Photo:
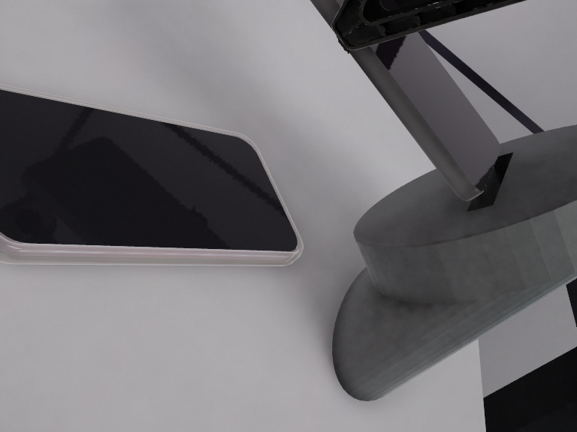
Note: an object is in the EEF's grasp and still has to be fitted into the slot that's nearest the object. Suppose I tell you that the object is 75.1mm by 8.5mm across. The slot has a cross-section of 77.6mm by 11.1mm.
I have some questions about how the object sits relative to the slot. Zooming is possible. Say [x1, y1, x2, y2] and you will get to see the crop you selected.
[257, 0, 577, 320]
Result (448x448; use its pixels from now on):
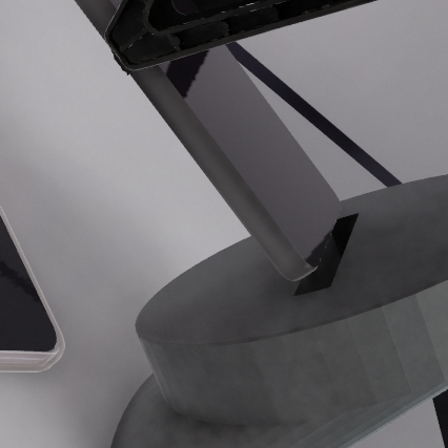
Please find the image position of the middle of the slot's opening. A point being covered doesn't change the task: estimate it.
x=329, y=250
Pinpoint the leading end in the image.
x=320, y=243
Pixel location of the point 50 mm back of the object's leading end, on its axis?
x=228, y=120
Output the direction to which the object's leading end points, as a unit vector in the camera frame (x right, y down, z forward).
[0.61, 0.79, 0.06]
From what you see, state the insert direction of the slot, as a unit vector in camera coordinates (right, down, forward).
[0.39, 0.90, 0.20]
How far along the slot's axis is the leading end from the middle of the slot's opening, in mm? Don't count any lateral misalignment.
3.0 mm
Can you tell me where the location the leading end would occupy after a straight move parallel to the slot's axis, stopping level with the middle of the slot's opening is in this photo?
x=323, y=252
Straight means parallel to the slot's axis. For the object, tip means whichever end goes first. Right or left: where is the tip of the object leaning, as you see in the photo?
right
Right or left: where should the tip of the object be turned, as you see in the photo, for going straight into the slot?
left
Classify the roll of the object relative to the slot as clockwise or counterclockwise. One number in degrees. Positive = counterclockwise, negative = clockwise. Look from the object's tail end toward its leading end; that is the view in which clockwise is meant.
0
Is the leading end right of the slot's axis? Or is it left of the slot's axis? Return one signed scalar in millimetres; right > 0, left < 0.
-1.9
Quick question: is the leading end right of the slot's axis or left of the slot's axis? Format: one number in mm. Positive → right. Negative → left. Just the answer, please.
-1.9
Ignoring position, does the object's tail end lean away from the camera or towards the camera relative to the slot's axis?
away
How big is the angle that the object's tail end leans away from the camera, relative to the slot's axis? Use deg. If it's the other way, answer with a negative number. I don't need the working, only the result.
3
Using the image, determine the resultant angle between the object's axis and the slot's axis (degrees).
16°
